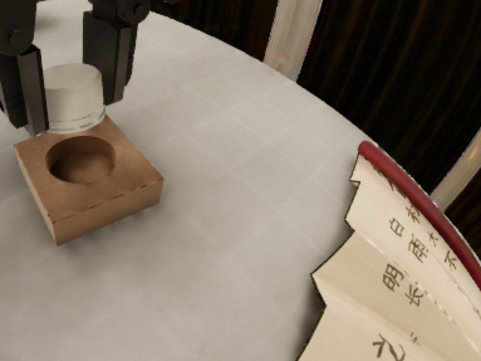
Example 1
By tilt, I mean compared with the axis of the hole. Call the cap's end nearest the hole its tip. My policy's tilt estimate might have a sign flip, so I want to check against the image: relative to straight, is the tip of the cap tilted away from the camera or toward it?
The tip is tilted toward the camera.
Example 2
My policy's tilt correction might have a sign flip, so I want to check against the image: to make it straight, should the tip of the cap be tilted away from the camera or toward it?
The tip should be tilted away from the camera.
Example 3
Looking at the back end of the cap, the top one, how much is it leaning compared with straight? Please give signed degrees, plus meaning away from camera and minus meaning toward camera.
+4.7°
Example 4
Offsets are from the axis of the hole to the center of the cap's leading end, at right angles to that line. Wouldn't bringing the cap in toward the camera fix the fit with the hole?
Yes
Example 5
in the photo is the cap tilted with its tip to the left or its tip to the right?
right
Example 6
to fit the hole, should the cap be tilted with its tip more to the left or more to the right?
left
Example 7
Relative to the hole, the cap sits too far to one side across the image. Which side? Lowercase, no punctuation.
left
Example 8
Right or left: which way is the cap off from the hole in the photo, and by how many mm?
Left, 4 mm
